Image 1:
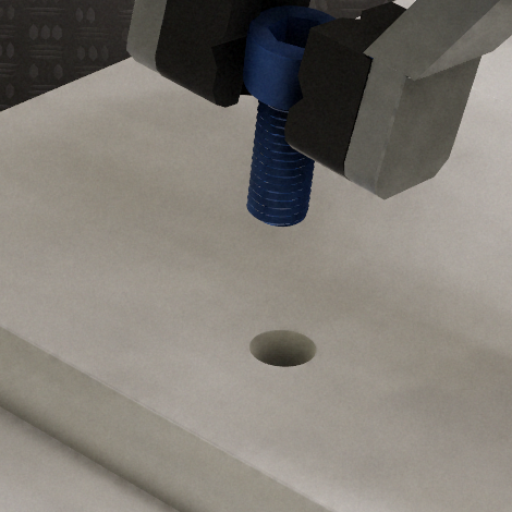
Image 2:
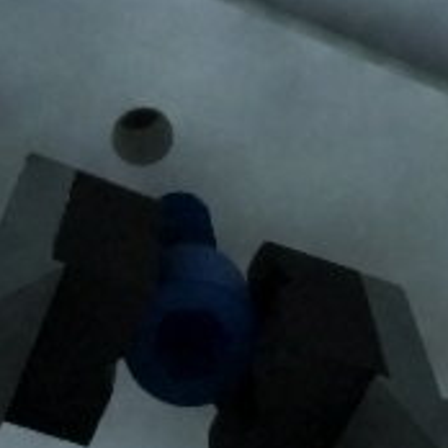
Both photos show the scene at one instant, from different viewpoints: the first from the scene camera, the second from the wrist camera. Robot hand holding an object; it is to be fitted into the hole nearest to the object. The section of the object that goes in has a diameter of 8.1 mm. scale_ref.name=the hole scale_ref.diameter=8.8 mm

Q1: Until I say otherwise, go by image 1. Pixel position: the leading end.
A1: (277, 209)

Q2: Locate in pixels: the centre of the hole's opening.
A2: (282, 347)

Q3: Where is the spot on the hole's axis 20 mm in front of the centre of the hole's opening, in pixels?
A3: (290, 219)

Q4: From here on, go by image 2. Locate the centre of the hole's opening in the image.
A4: (142, 137)

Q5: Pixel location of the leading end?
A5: (178, 221)

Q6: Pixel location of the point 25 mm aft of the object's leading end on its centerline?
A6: (189, 328)

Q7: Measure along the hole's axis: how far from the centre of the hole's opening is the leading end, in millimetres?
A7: 19.2 mm

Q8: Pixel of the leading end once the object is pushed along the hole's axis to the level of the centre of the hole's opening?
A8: (161, 156)

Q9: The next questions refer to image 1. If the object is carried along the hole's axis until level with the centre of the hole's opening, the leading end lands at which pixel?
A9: (269, 331)

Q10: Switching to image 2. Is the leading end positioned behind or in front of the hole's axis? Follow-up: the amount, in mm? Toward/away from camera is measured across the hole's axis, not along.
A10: behind, 3.6 mm

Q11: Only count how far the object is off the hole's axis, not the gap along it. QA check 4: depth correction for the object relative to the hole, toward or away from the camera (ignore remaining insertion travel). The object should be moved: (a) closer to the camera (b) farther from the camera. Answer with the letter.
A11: a

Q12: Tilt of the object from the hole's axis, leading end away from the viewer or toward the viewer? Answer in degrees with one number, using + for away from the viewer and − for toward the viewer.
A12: 7

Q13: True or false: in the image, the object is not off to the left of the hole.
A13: True
